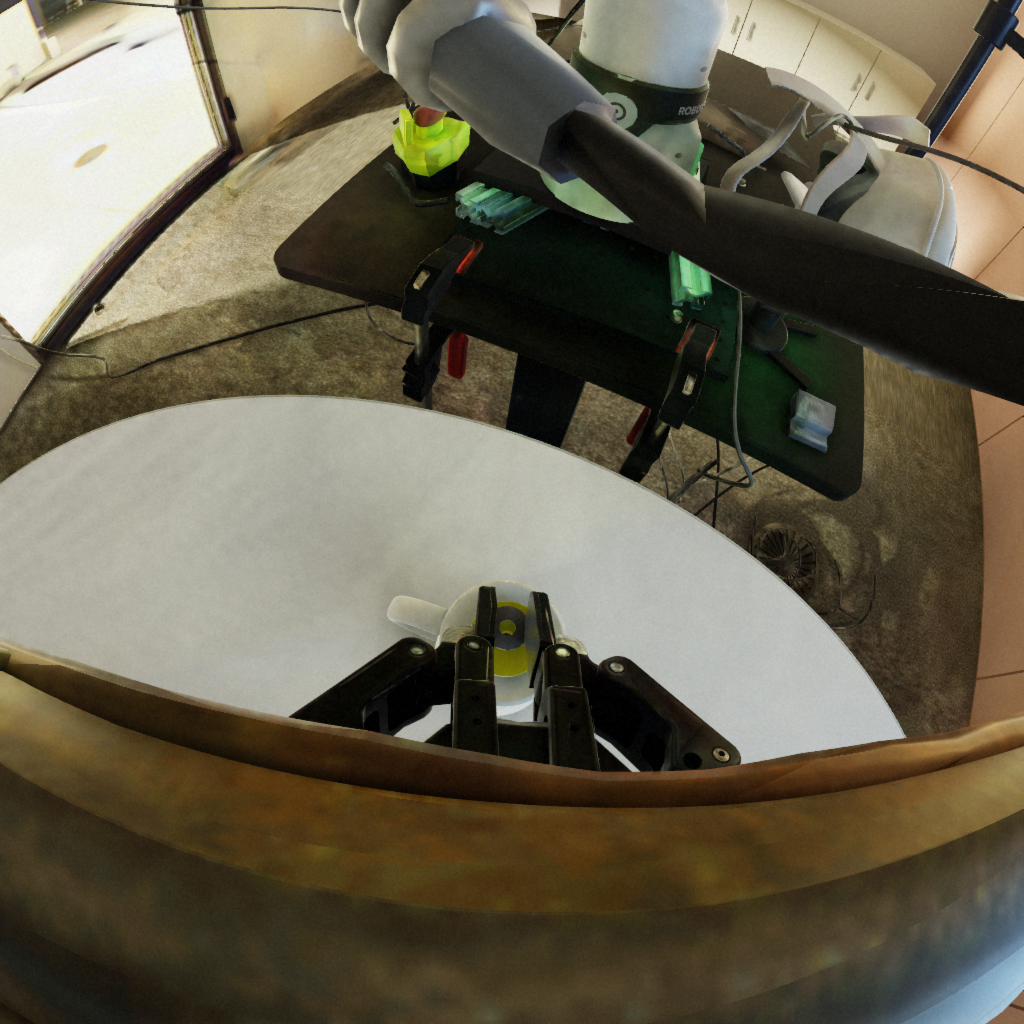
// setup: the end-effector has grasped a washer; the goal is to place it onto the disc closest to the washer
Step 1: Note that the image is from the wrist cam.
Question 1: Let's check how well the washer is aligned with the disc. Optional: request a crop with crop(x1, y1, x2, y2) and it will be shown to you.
crop(440, 550, 580, 690)
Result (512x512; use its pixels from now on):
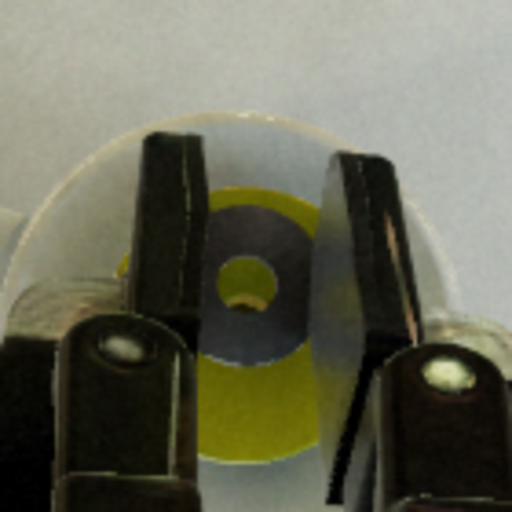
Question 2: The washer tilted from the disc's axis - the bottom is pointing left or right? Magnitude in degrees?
Unclear from this view: somewhere between 39 degrees left and 7 degrees right. I'd look again from closer, or from another side.
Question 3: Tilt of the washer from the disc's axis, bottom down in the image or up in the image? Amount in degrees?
Can't tell exactly from this view: probably between 28 degrees up and 19 degrees down. I'd look again from closer, or from another side.
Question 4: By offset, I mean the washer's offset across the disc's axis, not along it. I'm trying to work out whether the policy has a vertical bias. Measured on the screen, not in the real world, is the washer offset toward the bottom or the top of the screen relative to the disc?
Top
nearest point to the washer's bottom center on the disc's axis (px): [261, 302]
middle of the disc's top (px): [247, 323]
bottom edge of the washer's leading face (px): [245, 367]
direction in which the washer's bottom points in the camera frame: [-0.12, 0.40, 0.91]
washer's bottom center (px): [245, 287]
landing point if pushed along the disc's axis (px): [232, 310]
